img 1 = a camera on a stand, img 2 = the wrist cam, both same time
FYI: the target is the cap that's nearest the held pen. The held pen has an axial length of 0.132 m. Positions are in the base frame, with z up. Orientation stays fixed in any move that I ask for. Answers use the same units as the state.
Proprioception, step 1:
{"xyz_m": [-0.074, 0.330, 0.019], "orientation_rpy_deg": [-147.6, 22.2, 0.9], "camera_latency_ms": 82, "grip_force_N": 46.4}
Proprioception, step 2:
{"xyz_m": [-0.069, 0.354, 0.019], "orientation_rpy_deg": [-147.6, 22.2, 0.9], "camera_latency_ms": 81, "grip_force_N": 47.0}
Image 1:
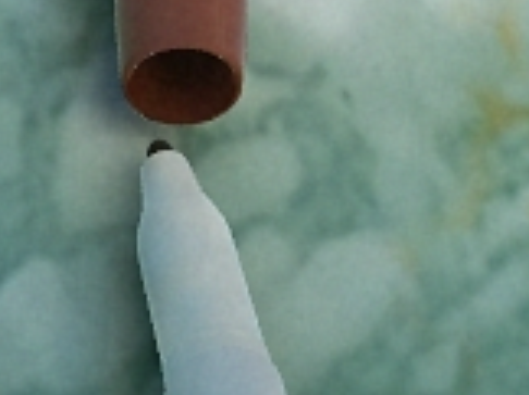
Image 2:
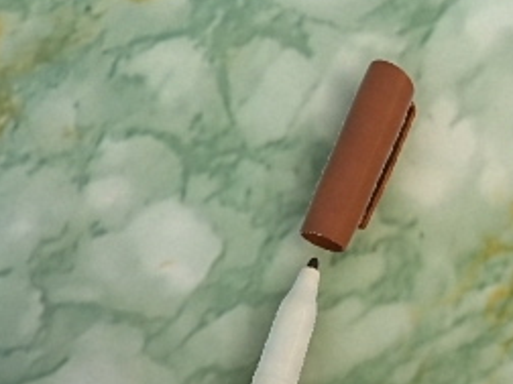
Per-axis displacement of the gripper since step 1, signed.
[0.005, 0.024, 0.000]
